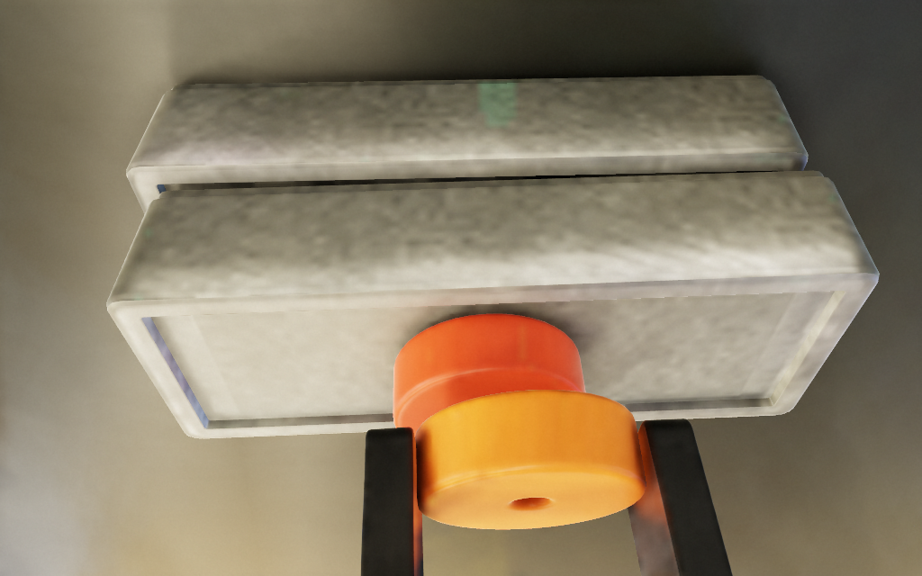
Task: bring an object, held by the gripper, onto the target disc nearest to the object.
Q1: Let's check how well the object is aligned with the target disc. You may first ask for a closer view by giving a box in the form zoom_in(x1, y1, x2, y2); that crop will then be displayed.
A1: zoom_in(350, 106, 820, 576)
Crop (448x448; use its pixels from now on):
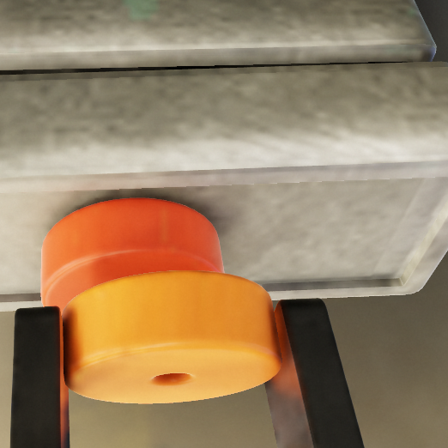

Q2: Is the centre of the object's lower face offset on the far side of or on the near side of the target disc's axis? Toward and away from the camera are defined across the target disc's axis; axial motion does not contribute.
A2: Near side

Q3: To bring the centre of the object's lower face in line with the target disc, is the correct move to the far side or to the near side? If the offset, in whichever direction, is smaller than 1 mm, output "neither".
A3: Far side

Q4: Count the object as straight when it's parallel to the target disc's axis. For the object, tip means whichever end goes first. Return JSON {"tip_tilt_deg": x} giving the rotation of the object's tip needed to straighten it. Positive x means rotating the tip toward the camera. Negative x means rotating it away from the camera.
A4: {"tip_tilt_deg": -8}
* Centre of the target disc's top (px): [133, 301]
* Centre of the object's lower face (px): [165, 308]
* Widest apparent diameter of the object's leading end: 210 px
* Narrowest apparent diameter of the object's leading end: 71 px
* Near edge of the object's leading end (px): [164, 268]
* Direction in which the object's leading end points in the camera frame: [-0.05, -0.86, 0.50]
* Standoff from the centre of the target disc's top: 8.0 mm
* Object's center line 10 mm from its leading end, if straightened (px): [170, 366]
